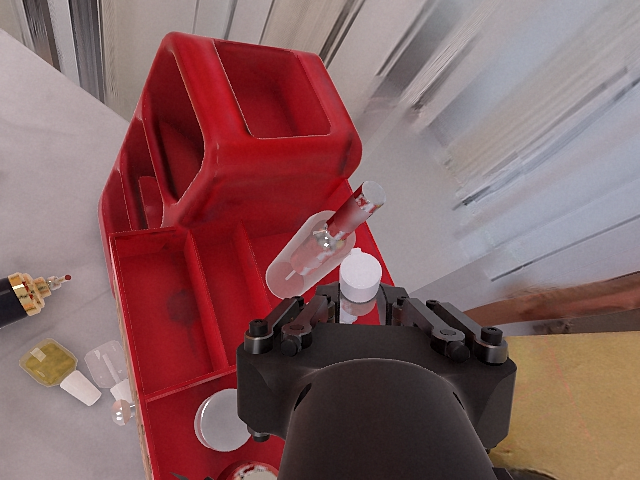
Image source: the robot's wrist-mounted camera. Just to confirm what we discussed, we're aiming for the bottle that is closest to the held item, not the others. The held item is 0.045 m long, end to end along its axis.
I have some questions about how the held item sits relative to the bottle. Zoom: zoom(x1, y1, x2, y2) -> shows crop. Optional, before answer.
zoom(300, 220, 440, 360)
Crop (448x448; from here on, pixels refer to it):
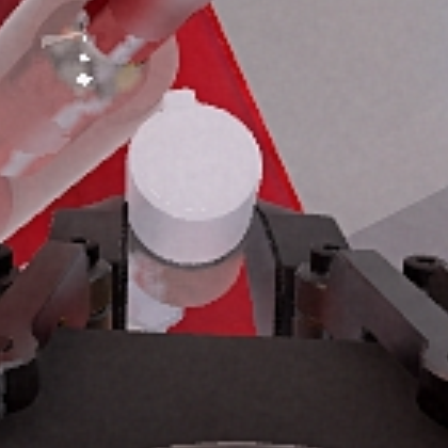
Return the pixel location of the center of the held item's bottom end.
(182, 251)
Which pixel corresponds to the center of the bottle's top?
(147, 286)
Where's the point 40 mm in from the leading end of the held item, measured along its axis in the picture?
(193, 170)
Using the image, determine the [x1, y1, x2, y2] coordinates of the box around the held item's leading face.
[123, 197, 242, 309]
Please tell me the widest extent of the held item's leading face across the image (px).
120 px
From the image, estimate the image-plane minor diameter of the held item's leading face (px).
111 px
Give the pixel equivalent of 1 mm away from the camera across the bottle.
3.9
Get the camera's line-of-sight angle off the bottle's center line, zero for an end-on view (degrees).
34°
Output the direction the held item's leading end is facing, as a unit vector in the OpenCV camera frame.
[0.04, 0.51, 0.86]
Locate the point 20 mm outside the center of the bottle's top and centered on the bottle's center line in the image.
(196, 258)
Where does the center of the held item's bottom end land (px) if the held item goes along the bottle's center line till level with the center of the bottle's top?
(160, 264)
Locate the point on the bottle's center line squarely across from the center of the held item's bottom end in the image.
(169, 274)
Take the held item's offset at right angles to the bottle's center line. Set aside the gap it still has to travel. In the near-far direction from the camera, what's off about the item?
It's too far from the camera.
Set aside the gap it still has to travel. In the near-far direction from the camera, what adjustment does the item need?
Move it nearer the camera.
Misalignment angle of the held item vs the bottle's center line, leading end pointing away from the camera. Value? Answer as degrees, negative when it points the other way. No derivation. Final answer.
23
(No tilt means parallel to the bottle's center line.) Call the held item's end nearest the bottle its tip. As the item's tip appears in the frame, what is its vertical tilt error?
Tip tilted down
